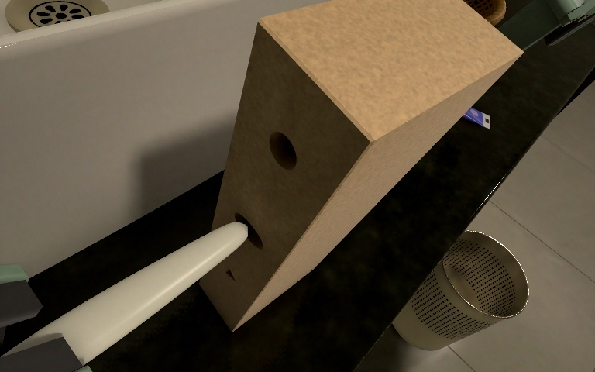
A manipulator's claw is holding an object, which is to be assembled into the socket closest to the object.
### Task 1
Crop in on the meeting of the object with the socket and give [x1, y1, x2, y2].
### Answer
[60, 110, 280, 330]
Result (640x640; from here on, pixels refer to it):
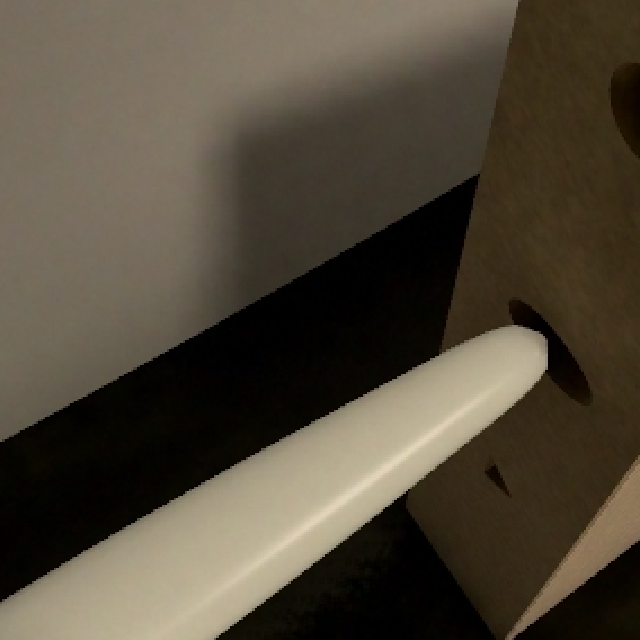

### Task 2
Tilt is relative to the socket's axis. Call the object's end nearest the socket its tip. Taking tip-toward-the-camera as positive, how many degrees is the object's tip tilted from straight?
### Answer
5 degrees

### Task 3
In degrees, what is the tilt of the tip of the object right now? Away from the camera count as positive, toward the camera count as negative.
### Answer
-5°

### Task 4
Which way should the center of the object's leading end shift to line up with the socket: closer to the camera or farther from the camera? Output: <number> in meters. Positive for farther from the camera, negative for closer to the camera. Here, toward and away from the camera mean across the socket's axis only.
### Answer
0.0055

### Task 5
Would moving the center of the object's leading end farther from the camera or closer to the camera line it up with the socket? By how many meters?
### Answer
Farther, 0.0055 m

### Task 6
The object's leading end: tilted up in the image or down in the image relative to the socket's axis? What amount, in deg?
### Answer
Up, 2°

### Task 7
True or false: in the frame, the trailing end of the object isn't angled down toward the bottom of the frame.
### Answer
False

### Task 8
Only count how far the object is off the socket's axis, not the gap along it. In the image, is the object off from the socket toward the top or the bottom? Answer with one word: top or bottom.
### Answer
top

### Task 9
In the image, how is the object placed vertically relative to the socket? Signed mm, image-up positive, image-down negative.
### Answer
+1.5 mm
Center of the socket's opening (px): [549, 351]
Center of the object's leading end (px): [543, 337]
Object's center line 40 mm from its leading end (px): [138, 603]
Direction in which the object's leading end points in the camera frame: [0.75, -0.48, 0.45]
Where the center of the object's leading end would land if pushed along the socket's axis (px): [559, 328]
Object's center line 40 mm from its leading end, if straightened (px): [127, 590]
